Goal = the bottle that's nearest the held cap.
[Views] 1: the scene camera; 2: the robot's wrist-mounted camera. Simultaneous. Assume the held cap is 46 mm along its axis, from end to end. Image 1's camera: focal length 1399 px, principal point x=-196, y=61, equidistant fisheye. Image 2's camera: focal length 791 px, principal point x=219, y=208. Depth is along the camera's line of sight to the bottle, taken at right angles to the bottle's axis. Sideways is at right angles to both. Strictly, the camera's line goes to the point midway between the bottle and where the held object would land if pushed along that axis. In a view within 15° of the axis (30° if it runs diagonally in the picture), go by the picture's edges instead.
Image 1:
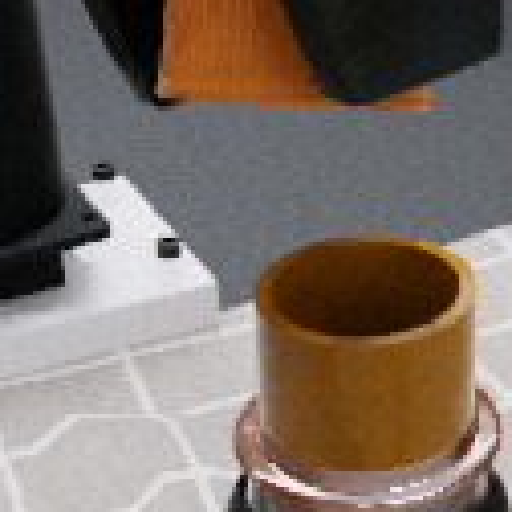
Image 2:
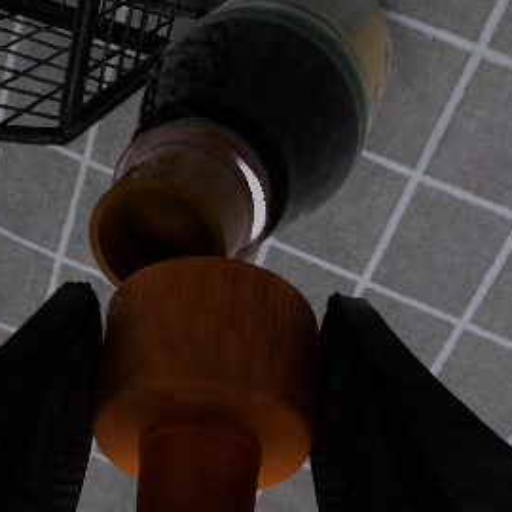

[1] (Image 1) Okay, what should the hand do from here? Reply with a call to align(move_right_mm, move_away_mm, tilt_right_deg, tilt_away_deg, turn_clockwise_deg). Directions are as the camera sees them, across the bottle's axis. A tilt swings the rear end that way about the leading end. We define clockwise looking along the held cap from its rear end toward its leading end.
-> align(7.2, -13.4, -6, -20, 0)
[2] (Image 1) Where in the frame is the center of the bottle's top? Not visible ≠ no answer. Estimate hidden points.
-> x=365, y=287
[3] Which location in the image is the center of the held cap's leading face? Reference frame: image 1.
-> x=293, y=103
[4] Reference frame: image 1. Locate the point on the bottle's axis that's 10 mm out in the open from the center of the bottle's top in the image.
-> x=362, y=203
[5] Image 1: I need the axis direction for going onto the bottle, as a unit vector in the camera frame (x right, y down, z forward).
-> [0.19, 0.94, 0.29]
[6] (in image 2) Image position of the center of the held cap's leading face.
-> x=211, y=327
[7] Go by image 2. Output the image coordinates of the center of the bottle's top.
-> x=155, y=245
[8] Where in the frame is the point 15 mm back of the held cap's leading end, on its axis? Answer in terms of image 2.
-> x=203, y=413
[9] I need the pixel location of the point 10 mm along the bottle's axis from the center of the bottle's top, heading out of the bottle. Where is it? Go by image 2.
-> x=134, y=273
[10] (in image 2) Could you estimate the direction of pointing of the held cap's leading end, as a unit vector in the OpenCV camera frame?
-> [0.07, -0.68, 0.73]
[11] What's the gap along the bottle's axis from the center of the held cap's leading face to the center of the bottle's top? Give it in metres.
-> 0.0167 m
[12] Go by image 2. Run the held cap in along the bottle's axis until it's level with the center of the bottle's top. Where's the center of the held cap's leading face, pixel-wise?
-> x=239, y=274
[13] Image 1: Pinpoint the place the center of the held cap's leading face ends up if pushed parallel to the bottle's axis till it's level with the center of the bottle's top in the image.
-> x=301, y=235
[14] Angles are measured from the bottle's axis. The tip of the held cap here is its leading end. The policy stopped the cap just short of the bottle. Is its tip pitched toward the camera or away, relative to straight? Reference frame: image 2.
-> Its tip is pitched toward the camera.
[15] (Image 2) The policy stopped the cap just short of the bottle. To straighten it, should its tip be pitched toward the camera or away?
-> Its tip should be pitched away from the camera.
